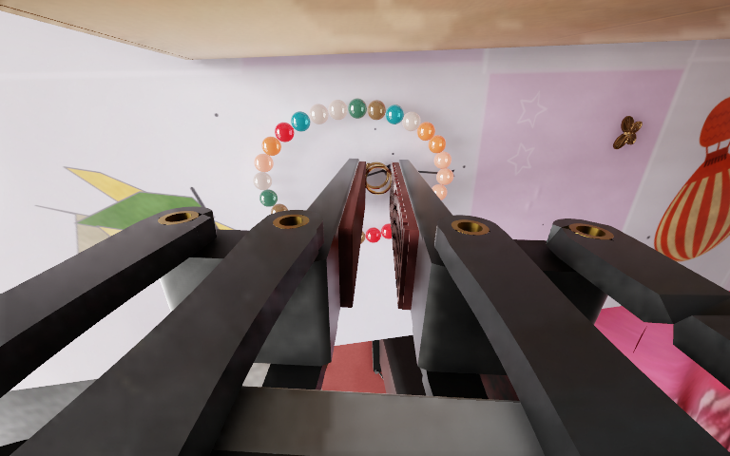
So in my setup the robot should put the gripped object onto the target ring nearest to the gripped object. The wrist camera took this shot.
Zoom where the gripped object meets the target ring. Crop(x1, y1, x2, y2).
crop(310, 120, 410, 220)
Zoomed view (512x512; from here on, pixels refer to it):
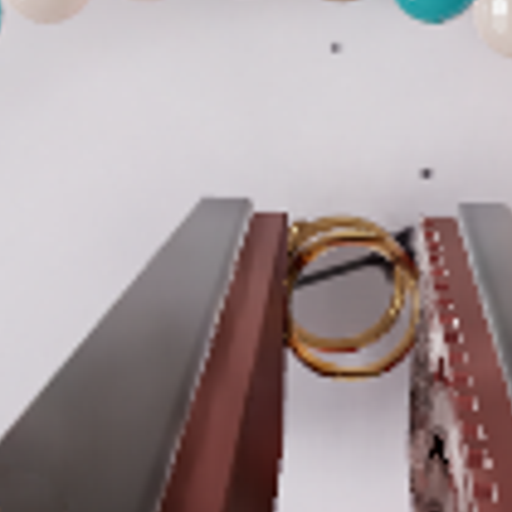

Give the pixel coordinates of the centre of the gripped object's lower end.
(354, 304)

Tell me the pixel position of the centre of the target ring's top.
(338, 284)

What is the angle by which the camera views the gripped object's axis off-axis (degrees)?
3

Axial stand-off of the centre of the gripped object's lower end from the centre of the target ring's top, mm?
7 mm

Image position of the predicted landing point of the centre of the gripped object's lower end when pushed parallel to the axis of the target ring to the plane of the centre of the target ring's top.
(341, 284)

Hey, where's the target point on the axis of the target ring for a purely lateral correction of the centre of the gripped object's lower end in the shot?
(352, 303)

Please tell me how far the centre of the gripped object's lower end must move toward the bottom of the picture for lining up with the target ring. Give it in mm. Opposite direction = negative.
0

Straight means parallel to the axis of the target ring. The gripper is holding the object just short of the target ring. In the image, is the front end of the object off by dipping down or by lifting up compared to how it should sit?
down

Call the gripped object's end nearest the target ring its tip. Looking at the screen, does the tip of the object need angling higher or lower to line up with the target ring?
Higher

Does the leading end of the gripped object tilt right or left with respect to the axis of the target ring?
Right

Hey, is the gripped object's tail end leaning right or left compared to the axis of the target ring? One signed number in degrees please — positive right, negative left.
-10
